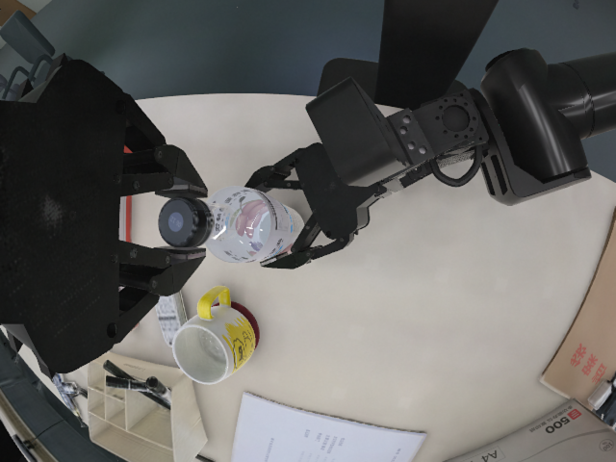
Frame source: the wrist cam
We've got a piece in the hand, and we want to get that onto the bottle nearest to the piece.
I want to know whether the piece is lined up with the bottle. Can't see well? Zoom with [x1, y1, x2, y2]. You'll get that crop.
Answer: [150, 170, 250, 270]
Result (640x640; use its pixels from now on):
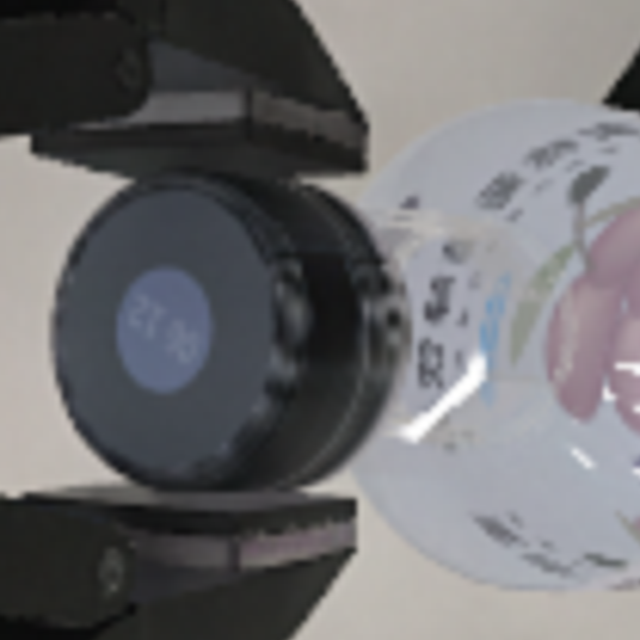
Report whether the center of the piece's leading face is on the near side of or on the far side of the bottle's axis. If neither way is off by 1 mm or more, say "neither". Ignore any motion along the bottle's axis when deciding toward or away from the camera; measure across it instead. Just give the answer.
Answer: Far side
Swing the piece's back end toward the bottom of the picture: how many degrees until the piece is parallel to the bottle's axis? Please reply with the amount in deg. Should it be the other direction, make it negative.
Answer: -1
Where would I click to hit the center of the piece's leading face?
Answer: (281, 335)
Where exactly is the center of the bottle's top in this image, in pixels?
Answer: (387, 320)
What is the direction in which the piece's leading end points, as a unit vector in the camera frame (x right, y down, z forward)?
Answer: [0.16, 0.01, 0.99]
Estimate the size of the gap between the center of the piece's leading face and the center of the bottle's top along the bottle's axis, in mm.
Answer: 14.1 mm
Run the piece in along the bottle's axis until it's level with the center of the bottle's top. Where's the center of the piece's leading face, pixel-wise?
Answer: (350, 343)
